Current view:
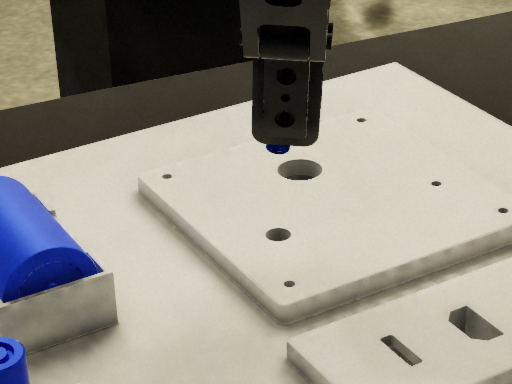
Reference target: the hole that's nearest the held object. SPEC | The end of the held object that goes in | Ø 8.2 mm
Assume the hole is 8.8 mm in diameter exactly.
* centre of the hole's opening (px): [278, 234]
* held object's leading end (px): [277, 148]
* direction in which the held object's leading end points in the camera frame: [-0.14, 0.80, 0.58]
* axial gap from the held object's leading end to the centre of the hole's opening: 34 mm
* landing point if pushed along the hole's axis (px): [279, 233]
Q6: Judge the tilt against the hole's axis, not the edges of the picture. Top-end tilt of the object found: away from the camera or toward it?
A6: The top end is tilted 7° toward the camera.
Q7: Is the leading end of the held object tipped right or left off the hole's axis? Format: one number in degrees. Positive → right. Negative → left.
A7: -10
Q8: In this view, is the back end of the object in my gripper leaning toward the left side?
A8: No
